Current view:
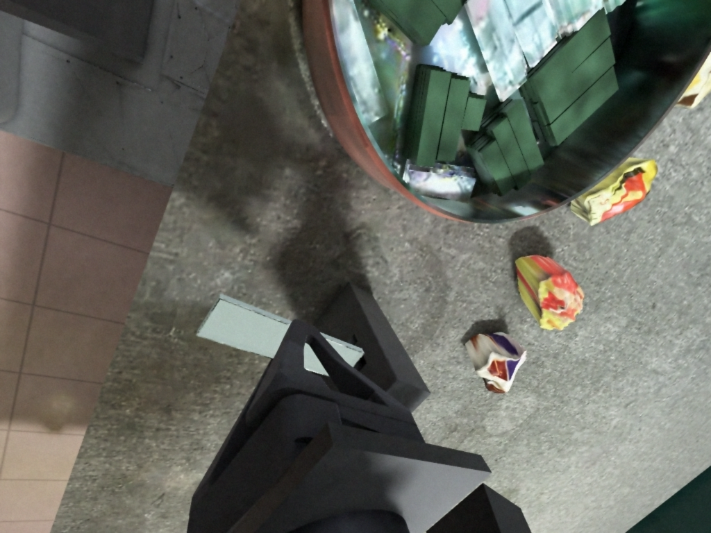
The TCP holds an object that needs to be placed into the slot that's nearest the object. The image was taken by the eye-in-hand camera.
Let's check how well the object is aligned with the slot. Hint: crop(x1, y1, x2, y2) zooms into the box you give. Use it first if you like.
crop(240, 240, 420, 420)
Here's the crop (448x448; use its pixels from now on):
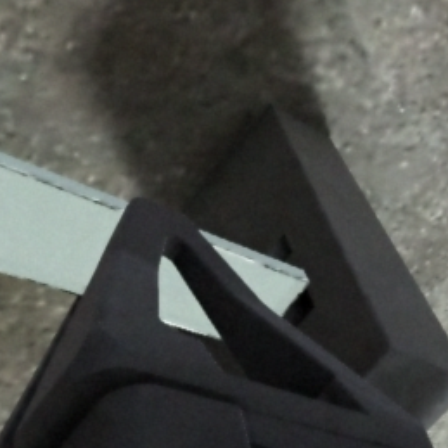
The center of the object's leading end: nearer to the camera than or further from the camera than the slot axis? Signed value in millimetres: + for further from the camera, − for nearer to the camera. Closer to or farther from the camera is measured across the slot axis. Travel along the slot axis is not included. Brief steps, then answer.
Leading end at (279, 310), slot at (276, 333)
Gap along the axis ≈ 1.6 mm
Pushed straight in, it lands at (283, 312)
Its miss has a component of 0.2 px further from the camera
Scale that way ≈ 2.23 px/mm
Offset = 0.2 / 2.23 = 0.1 mm
Final answer: 0.1
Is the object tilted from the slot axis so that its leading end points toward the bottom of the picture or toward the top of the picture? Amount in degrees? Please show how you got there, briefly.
Leading end at (279, 310)
50 mm back along its center line: (116, 253)
If it were straight, that would be at (120, 244)
The difference has a component of 9.8 px toward the bottom of the picture
At about 4.45 px/mm, that's 9.8 / 4.45 = 2.2 mm
Its back end leans asin(2.2 / 50) = 3° that way, so its leading end points toward the top of the picture
Final answer: Up, 3 degrees
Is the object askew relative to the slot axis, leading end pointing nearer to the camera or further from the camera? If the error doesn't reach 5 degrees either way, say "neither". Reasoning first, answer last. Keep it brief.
If it were straight, the object would be seen about 54° from end-on
It's seen about 54° from end-on
Its back end leans 54 - 54 = 0°
Final answer: neither
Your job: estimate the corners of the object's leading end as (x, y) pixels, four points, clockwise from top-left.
(304, 270), (309, 282), (254, 350), (250, 337)
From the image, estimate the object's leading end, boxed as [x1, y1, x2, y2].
[250, 270, 309, 350]
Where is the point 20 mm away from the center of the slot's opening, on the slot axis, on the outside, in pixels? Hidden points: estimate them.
(217, 309)
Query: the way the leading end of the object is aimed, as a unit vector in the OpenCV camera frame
[0.76, 0.43, 0.49]
